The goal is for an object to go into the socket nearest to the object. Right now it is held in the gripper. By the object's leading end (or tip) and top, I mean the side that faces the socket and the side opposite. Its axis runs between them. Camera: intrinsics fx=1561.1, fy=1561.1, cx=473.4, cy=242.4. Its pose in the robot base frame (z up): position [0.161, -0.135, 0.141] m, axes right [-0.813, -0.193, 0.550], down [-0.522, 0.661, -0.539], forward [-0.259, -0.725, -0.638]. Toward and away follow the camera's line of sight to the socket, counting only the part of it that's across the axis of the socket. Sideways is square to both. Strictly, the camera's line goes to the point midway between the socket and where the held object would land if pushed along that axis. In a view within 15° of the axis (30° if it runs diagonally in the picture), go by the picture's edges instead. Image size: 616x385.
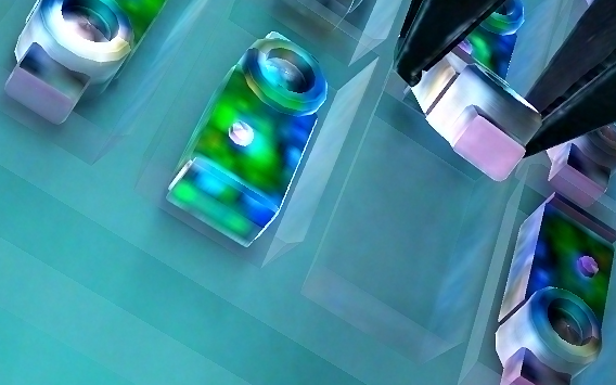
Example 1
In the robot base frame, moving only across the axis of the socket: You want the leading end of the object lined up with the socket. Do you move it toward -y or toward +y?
+y
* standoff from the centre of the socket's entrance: 10 mm
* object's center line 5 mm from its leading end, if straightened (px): (478, 111)
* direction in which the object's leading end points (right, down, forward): [-0.61, 0.78, 0.16]
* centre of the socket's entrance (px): (425, 199)
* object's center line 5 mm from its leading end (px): (480, 103)
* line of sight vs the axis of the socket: 50°
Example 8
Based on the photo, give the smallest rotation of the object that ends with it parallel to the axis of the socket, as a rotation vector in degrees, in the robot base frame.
[-31, 3, 0]
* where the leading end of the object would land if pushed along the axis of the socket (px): (413, 180)
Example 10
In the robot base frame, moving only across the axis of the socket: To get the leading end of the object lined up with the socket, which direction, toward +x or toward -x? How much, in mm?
2 mm -x
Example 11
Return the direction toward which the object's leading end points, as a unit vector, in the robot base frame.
[0.05, 0.52, -0.85]
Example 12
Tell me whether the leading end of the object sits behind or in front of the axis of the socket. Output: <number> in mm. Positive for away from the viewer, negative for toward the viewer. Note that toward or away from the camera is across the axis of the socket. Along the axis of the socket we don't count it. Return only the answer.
1
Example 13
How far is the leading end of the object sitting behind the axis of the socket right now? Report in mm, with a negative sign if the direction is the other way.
1
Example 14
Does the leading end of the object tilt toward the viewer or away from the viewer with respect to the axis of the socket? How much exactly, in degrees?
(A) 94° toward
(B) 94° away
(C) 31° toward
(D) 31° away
C
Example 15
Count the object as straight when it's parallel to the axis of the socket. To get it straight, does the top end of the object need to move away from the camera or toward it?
Toward
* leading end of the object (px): (456, 134)
